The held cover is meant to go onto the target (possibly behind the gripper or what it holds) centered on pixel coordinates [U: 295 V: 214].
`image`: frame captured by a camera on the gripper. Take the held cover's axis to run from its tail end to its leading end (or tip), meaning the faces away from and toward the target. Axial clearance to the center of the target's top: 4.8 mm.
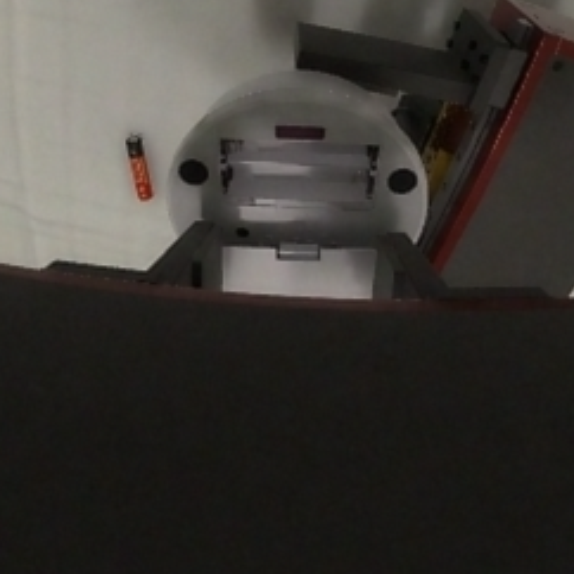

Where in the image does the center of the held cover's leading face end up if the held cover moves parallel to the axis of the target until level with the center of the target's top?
(299, 236)
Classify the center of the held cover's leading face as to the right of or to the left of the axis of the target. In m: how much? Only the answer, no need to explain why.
right, 0.0015 m
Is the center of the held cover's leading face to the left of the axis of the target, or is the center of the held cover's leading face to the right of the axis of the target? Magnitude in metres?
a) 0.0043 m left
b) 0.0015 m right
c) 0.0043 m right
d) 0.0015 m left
b
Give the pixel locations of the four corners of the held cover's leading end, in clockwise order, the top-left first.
(280, 242), (317, 243), (317, 249), (280, 248)
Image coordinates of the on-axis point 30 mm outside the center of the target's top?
(292, 281)
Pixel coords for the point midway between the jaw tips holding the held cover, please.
(298, 269)
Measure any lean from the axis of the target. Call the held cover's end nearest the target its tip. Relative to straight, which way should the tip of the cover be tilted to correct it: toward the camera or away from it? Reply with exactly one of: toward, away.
toward
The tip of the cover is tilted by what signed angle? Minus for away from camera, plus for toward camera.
-12°
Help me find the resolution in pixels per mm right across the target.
3.1
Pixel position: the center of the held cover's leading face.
(299, 246)
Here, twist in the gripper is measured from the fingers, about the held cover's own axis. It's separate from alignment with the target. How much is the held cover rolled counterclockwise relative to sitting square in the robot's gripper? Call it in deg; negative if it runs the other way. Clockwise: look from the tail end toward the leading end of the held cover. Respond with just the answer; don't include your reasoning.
3
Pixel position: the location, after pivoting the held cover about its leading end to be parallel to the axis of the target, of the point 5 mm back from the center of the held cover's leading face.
(298, 256)
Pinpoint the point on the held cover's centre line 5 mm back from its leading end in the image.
(298, 253)
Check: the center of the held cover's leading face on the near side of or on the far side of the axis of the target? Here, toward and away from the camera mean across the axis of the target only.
far side
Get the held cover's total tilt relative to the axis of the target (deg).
12 degrees
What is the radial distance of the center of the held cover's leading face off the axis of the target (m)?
0.0094 m
